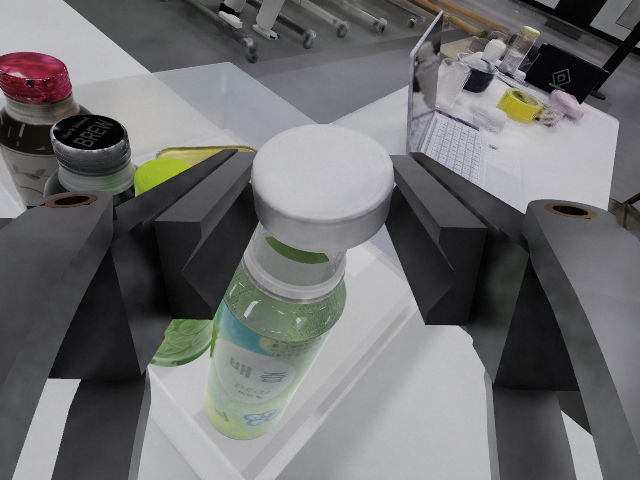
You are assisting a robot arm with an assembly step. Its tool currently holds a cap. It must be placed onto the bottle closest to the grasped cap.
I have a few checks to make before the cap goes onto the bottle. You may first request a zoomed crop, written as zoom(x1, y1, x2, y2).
zoom(210, 110, 460, 360)
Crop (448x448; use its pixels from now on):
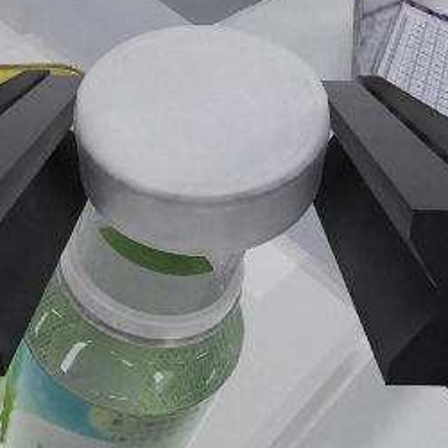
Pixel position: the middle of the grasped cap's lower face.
(201, 158)
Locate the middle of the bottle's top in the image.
(169, 214)
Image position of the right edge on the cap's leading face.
(320, 181)
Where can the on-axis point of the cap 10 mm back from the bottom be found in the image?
(202, 113)
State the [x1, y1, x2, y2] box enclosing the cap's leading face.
[80, 78, 321, 256]
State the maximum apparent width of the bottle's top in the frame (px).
171 px
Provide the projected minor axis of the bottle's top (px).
120 px
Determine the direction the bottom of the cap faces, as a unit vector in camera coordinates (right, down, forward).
[-0.01, 0.60, 0.80]
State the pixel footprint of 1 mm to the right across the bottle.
4.9
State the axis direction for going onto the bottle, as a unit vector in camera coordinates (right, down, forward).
[-0.26, 0.66, 0.71]
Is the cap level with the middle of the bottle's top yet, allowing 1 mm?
No
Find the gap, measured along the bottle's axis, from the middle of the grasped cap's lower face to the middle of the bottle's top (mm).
23.2 mm
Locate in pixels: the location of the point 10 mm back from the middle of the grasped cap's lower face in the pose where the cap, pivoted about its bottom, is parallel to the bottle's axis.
(218, 111)
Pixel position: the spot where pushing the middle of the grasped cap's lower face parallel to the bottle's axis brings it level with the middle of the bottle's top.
(168, 246)
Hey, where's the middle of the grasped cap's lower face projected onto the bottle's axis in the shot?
(200, 125)
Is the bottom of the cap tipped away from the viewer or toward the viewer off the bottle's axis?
Away
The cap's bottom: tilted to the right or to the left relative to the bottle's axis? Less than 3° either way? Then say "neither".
Right
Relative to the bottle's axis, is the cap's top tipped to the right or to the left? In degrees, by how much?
Left, 13°
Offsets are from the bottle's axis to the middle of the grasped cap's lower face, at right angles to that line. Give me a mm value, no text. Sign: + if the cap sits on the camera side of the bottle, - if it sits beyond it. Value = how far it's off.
8.4
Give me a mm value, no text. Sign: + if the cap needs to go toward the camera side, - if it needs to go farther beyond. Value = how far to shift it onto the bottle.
-8.4
